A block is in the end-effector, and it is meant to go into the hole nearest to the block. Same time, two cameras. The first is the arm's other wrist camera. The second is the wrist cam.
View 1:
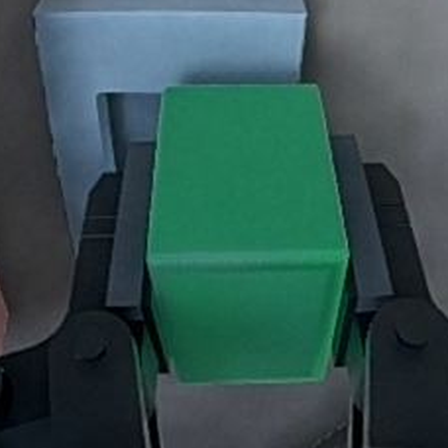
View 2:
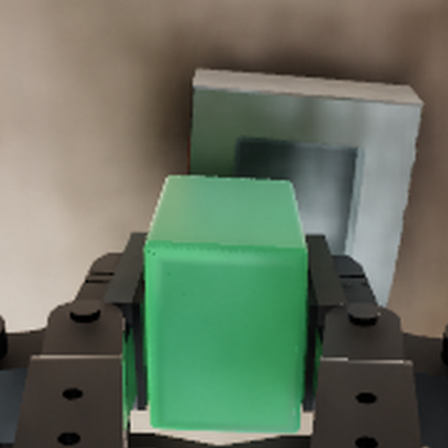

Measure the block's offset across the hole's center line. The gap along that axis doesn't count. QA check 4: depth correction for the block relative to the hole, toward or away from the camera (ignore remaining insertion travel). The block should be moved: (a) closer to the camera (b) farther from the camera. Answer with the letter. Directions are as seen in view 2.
a
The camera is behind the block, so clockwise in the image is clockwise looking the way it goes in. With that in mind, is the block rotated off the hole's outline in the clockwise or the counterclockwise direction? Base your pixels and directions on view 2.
It's rotated off in the counterclockwise direction.
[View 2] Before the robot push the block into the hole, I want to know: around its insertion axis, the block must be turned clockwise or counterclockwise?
Clockwise
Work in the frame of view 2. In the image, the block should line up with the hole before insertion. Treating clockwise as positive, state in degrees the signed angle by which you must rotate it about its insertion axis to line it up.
+3°
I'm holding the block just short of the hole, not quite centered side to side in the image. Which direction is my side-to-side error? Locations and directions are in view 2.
Leftward.
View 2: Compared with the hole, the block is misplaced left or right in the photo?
Left
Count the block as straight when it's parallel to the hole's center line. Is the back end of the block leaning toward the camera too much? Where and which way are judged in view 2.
Yes
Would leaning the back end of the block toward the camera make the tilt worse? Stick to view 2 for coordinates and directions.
Yes
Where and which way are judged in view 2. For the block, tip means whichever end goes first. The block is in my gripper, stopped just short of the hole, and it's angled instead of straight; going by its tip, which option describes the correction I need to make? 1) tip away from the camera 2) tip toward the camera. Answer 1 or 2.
2
